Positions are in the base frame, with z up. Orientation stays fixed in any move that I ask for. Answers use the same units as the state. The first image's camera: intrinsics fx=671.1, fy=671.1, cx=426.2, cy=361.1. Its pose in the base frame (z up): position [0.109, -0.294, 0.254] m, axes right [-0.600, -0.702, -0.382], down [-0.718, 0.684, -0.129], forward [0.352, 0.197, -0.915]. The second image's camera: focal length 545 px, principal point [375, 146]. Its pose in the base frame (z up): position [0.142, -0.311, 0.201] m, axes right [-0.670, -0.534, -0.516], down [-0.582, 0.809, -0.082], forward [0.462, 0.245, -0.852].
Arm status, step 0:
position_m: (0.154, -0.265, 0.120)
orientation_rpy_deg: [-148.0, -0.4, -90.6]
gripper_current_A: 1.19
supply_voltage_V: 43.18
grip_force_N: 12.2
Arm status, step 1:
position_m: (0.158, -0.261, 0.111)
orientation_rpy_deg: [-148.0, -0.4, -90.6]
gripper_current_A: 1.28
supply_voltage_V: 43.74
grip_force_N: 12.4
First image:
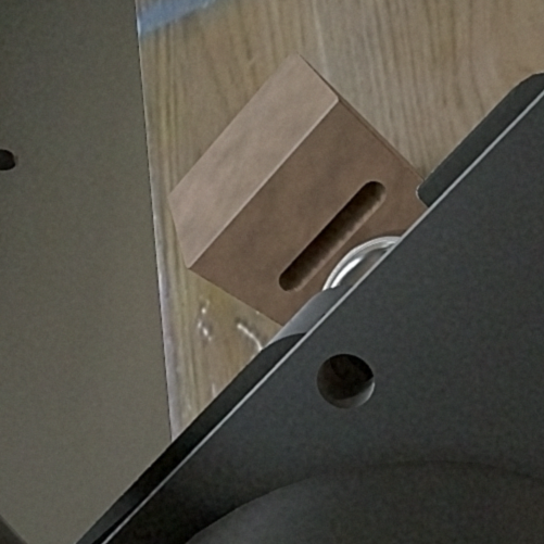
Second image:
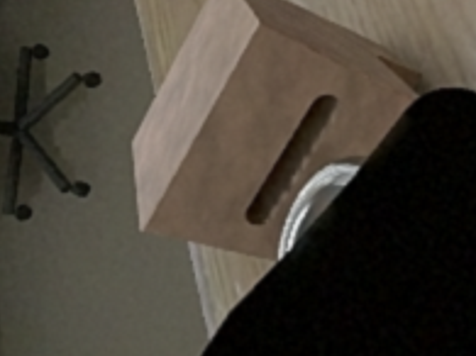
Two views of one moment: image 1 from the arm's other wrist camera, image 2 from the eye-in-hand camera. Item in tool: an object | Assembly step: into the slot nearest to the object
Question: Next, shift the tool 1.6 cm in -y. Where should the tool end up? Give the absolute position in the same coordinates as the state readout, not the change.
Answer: (0.158, -0.277, 0.111)
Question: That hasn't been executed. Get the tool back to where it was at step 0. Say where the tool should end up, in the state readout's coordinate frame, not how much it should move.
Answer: (0.154, -0.265, 0.120)
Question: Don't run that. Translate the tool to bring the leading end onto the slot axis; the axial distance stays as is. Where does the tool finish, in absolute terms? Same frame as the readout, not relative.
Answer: (0.157, -0.258, 0.108)
